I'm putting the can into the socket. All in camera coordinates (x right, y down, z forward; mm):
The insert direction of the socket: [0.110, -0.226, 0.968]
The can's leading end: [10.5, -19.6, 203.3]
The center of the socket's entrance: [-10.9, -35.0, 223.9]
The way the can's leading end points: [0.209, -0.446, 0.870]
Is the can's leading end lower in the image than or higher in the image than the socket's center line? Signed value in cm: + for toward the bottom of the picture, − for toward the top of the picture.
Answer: +1.03
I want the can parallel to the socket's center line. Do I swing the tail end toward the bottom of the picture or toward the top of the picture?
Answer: up
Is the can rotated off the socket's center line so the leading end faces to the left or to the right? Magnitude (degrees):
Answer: 6° right
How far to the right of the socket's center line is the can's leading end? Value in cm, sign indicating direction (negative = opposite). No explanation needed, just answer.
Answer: +2.39
